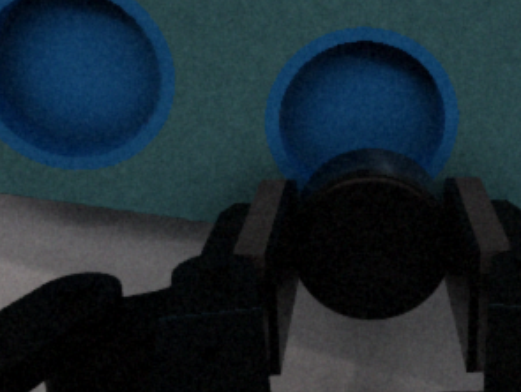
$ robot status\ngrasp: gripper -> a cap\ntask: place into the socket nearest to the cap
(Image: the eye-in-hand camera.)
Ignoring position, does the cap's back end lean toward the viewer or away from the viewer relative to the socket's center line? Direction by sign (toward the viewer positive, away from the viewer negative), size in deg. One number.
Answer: 6

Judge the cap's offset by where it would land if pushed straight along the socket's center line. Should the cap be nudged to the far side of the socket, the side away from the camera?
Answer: No

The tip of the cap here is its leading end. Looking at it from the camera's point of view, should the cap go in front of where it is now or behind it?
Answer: front
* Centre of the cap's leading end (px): (370, 219)
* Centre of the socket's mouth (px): (362, 123)
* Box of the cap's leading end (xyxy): [296, 147, 444, 287]
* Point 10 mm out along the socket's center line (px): (366, 139)
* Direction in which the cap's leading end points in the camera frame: [-0.03, -0.25, 0.97]
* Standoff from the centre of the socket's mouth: 4.0 mm
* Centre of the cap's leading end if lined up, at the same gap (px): (364, 129)
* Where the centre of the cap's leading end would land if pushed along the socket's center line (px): (369, 211)
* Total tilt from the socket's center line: 6°
